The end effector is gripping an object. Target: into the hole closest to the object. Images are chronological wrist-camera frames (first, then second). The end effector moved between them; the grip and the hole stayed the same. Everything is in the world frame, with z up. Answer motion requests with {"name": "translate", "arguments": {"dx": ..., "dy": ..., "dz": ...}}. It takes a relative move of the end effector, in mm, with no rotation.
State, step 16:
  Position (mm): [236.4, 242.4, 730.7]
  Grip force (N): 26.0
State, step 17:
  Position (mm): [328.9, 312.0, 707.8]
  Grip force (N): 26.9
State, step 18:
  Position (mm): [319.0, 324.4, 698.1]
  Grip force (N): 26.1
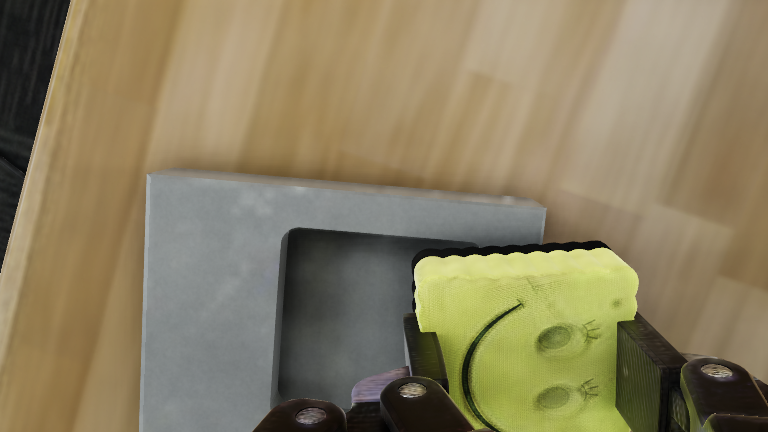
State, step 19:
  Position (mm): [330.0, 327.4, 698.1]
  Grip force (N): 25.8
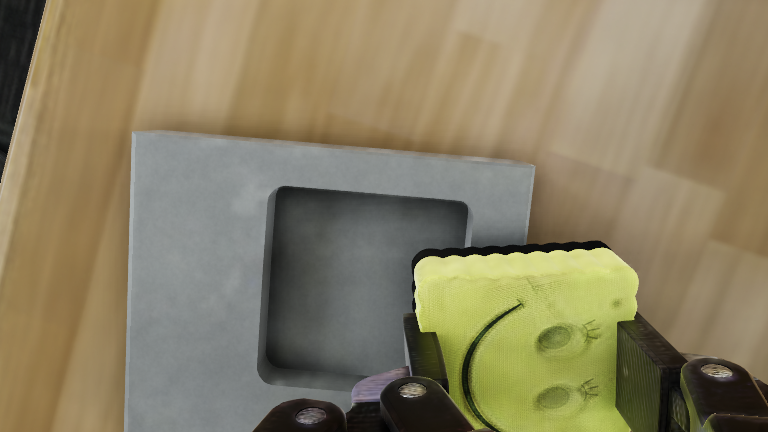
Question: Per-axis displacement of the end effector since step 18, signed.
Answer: [11.0, 3.0, 0.0]

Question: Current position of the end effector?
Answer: [330.0, 327.4, 698.1]
